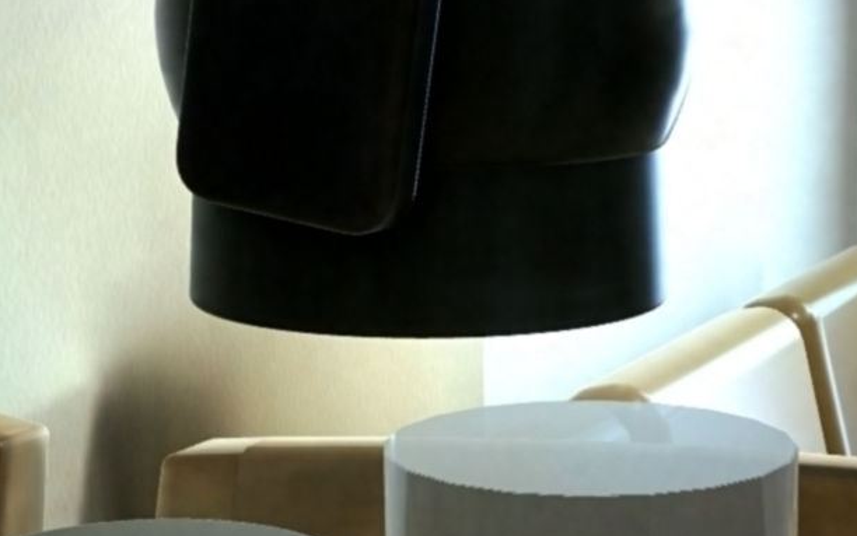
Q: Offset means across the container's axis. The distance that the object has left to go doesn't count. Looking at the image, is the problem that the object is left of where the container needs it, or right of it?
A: It's left of it.
